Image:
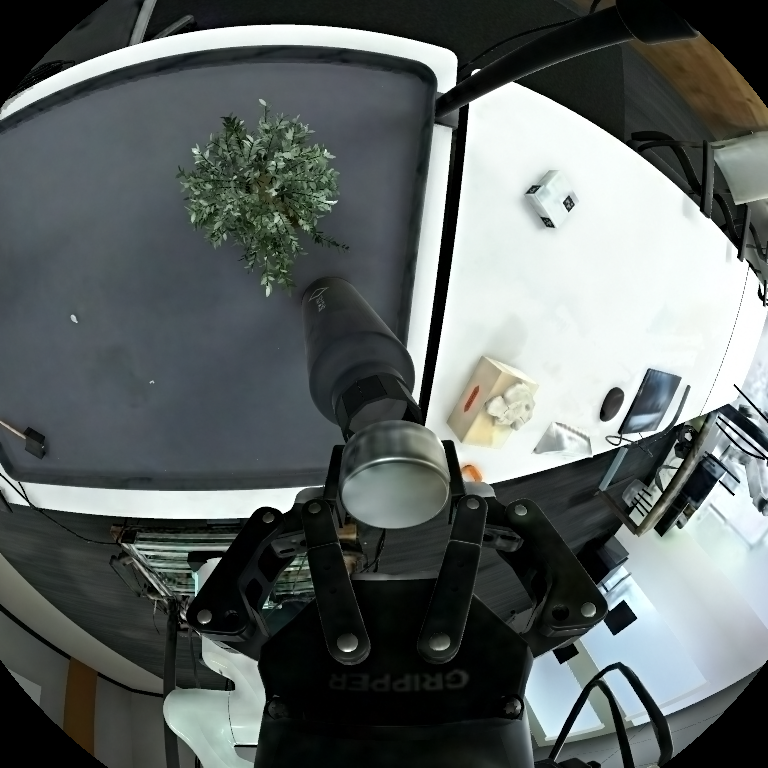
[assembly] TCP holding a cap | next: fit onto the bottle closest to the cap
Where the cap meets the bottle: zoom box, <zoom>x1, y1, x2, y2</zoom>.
<zoom>300, 350, 460, 510</zoom>
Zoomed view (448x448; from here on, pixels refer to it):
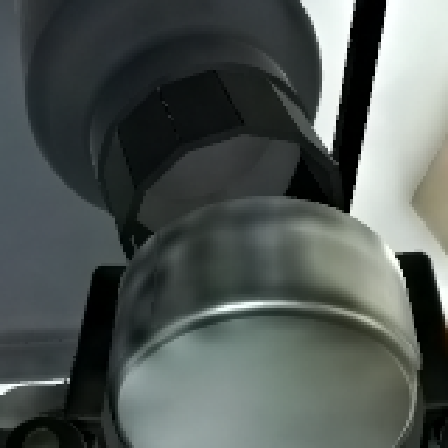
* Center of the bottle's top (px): (236, 227)
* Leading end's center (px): (262, 310)
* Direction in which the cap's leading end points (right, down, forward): [-0.01, -0.51, 0.86]
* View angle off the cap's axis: 43.9°
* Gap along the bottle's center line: 20 mm
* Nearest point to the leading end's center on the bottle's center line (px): (266, 294)
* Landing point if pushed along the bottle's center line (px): (233, 243)
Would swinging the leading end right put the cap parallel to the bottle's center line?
No
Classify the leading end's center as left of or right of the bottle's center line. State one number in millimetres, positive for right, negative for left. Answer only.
-2
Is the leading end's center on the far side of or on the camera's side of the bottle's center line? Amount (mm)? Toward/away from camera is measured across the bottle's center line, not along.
3 mm to the far side
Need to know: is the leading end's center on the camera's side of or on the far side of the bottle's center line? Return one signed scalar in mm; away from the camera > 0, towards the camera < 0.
3
